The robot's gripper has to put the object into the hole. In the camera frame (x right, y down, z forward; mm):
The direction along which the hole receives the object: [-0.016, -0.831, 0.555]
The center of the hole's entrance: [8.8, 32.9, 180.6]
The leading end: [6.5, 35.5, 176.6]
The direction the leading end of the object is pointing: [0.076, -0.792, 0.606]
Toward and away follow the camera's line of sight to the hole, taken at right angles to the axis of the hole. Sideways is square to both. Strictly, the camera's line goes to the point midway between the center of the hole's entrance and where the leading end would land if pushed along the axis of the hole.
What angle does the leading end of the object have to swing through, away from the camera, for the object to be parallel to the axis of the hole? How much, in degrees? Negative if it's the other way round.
-3.9
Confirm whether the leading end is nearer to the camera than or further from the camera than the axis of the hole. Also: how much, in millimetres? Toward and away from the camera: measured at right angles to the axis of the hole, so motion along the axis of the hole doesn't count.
2.0 mm nearer
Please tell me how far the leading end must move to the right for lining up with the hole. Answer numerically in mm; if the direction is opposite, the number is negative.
2.3
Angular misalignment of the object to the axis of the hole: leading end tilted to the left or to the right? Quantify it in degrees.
5.1° right
